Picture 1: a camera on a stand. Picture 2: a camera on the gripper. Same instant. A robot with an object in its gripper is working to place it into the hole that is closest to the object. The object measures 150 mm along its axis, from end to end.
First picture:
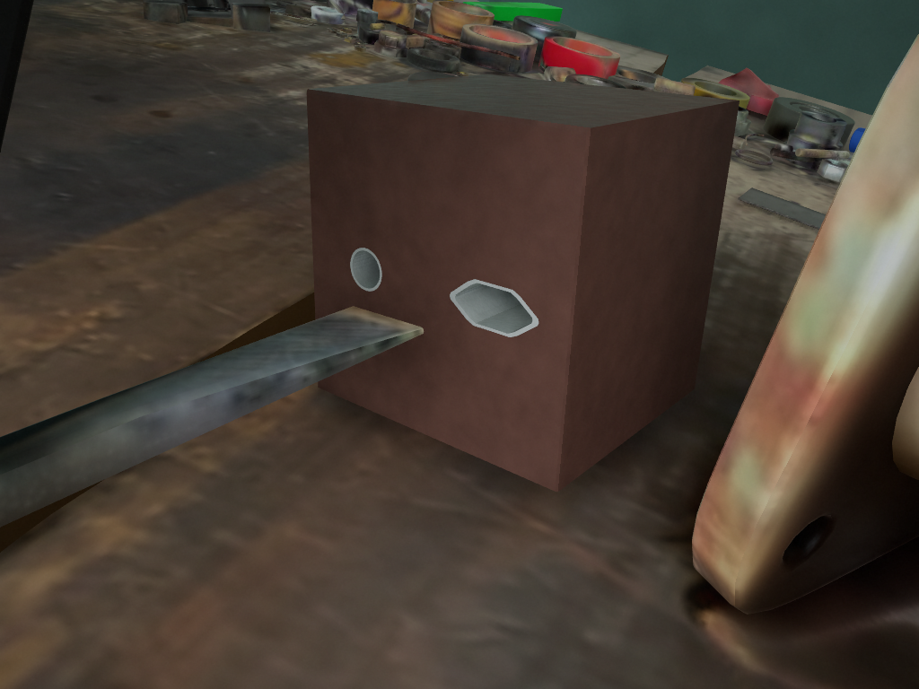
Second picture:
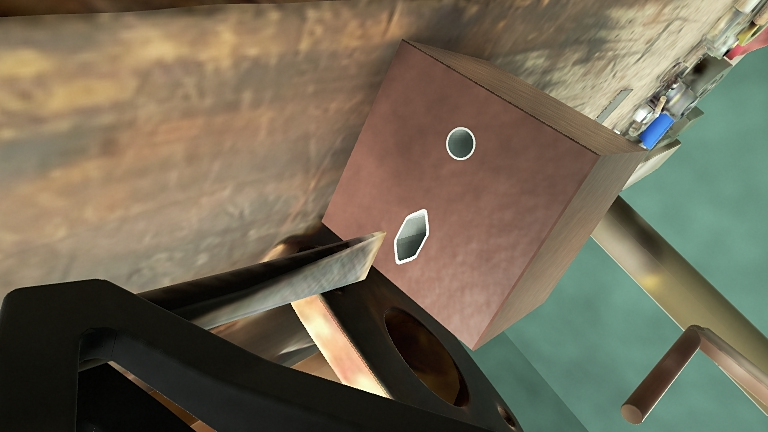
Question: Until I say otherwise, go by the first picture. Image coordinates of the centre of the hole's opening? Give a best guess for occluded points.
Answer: (492, 308)
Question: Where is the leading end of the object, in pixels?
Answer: (386, 319)
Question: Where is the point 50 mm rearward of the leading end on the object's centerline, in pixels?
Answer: (111, 434)
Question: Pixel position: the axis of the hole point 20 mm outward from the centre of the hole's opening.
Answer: (423, 337)
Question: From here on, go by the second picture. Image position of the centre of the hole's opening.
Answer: (411, 237)
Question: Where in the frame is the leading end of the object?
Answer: (374, 255)
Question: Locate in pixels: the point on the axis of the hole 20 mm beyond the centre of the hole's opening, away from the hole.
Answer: (373, 247)
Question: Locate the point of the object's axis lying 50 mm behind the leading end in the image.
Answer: (223, 298)
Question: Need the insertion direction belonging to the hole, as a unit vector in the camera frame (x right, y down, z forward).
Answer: [0.58, -0.11, 0.81]
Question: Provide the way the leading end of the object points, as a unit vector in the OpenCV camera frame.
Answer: [0.60, -0.12, 0.79]
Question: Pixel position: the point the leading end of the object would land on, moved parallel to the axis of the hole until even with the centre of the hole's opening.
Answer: (424, 240)
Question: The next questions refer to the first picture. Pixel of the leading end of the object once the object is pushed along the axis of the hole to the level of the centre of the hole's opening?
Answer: (484, 282)
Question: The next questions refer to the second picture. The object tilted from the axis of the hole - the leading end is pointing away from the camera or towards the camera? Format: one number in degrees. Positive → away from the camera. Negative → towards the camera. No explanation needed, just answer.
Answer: -1
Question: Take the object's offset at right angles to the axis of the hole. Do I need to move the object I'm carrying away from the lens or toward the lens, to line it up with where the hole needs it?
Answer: I need to move it away from the lens.
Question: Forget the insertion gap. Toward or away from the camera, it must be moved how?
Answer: Away from the camera
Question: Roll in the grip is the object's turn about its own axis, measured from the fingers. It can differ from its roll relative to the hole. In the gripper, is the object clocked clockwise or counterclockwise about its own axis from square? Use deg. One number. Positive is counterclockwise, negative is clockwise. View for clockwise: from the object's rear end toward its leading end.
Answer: -1
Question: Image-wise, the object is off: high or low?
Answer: Low
